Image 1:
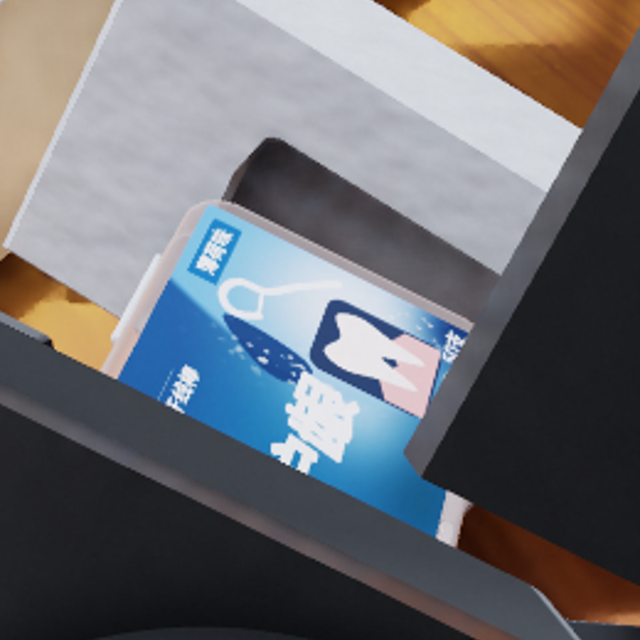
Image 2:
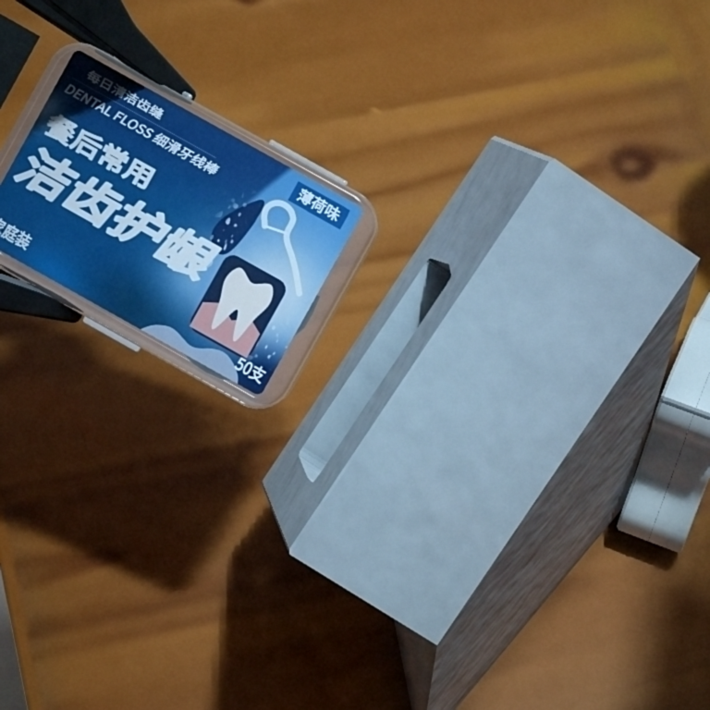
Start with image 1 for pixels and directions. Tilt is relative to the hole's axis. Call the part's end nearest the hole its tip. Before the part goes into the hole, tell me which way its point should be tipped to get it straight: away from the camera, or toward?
Away
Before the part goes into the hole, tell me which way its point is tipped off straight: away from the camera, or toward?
Toward
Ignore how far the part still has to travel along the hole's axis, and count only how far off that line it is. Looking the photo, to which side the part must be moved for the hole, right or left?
Right
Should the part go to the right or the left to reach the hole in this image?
The right
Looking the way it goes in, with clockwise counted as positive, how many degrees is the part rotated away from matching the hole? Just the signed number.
-3
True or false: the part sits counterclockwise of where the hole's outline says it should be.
True.
